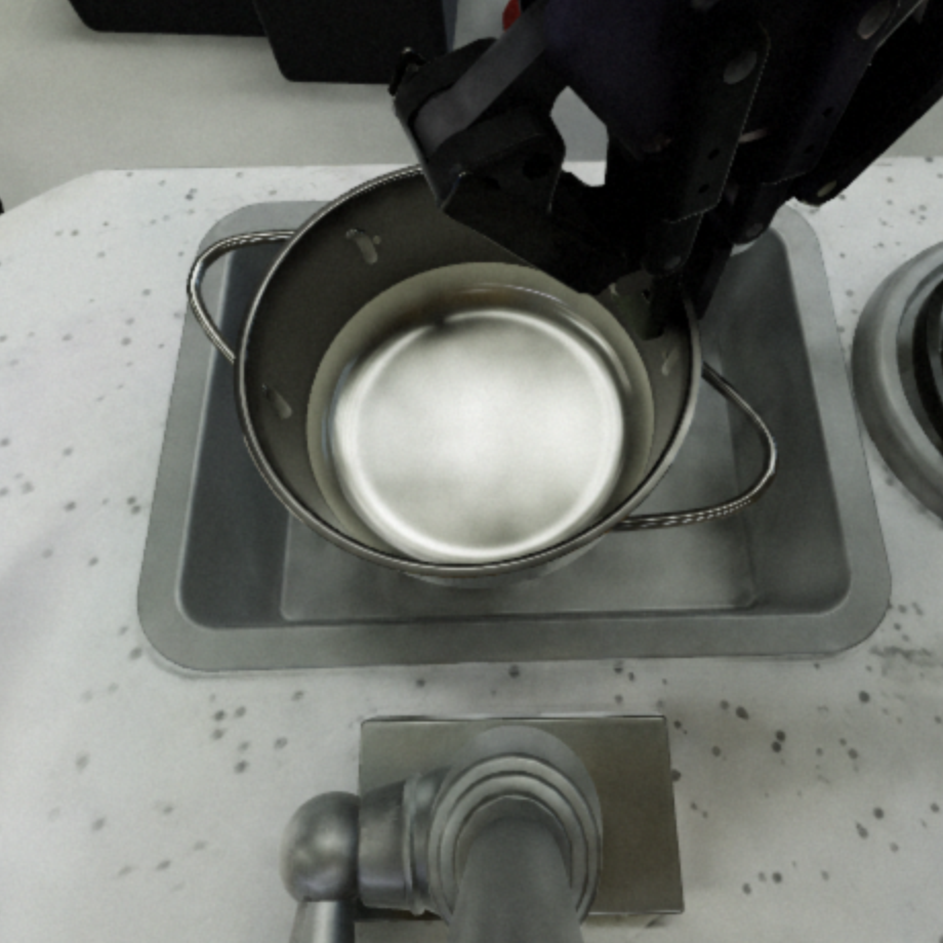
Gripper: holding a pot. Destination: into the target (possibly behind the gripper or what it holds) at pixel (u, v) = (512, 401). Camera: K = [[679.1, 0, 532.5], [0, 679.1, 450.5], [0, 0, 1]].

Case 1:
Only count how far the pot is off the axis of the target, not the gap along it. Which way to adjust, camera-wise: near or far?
Far.

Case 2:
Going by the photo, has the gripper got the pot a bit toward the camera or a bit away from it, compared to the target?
A bit toward the camera, 10.4 mm.

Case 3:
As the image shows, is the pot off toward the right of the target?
No

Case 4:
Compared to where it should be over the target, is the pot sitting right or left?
left
